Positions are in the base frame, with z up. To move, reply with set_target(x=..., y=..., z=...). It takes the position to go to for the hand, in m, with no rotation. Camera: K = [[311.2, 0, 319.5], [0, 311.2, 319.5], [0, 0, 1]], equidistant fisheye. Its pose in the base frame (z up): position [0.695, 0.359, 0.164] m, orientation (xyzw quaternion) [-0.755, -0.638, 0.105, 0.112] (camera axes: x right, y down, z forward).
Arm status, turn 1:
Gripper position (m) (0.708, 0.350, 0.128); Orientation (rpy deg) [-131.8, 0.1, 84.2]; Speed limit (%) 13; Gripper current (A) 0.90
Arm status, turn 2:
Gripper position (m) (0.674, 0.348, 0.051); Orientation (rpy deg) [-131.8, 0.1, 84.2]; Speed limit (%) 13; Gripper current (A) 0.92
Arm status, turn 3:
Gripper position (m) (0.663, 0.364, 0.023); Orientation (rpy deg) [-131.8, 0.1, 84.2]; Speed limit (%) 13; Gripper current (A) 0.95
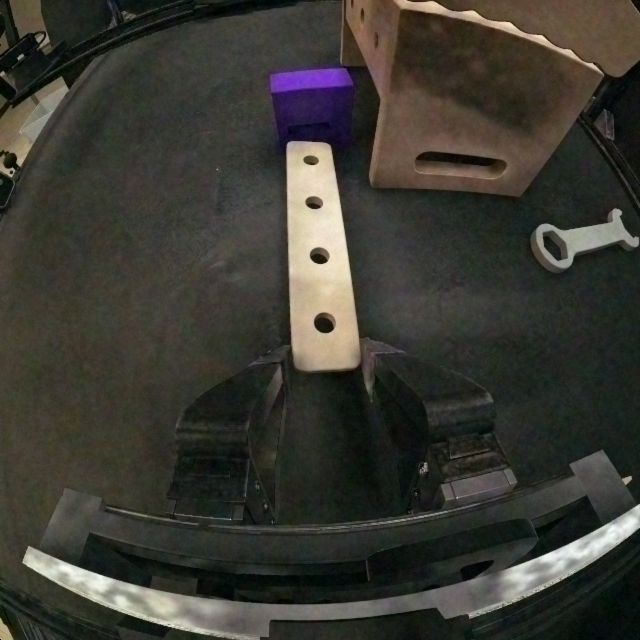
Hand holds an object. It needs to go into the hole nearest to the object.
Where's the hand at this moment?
(0.663, 0.364, 0.023)

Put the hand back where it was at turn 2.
set_target(x=0.674, y=0.348, z=0.051)
